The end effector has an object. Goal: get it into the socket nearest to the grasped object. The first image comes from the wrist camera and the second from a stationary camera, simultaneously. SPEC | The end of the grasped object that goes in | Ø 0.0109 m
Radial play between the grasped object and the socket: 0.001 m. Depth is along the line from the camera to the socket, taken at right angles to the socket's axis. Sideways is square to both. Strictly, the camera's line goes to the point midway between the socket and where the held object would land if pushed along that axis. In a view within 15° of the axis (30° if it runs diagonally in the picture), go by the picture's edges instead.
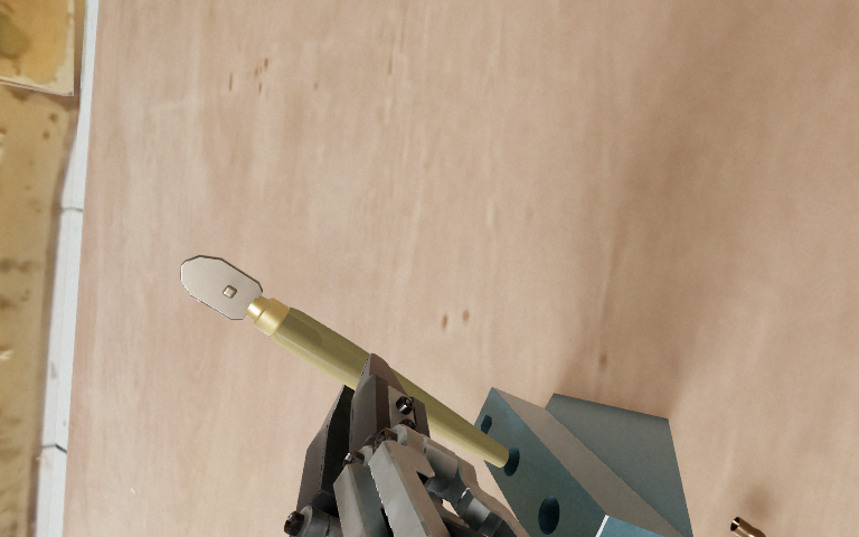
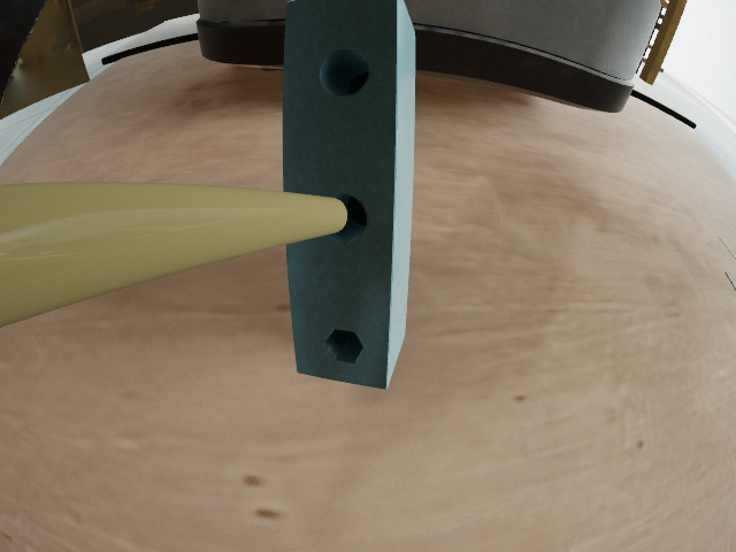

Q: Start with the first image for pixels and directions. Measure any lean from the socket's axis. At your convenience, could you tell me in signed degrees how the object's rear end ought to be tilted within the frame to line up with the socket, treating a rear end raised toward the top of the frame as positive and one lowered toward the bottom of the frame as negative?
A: -8°
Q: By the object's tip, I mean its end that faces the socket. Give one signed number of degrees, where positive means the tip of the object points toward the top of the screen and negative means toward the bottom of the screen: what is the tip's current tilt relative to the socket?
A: -8
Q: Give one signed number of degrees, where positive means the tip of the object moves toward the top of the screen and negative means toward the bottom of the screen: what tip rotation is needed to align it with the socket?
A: 8
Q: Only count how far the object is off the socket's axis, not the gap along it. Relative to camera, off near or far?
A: Near
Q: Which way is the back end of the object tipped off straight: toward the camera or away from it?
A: The back end is tipped toward the camera.
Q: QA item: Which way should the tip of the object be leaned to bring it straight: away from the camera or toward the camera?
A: The tip should be leaned 11° toward the camera.
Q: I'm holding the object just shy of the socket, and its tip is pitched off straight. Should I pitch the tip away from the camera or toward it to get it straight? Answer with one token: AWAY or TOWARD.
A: TOWARD
